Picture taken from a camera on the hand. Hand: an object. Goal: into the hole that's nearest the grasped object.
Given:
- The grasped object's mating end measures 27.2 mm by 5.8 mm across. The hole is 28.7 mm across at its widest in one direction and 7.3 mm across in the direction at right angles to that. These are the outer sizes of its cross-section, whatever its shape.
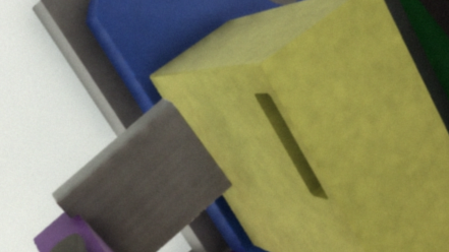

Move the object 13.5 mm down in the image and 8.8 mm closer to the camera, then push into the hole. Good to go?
Not yet. Tilt the object's tail end 4 degrees up in the image and 8 degrees closer to the camera, pivoting on its leading end. Twist it 11 degrees counterclockwise, as seen from its tail end. Then make that move, and push it straight in.
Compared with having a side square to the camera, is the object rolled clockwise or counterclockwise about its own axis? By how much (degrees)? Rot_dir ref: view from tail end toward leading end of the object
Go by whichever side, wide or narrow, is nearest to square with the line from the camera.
28 degrees clockwise
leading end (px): x=199, y=142
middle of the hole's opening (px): x=291, y=147
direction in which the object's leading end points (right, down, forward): [0.75, -0.66, 0.06]
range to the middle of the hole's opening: 15.3 cm
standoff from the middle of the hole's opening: 13.9 mm
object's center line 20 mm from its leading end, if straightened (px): x=131, y=191
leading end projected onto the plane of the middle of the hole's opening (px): x=244, y=109
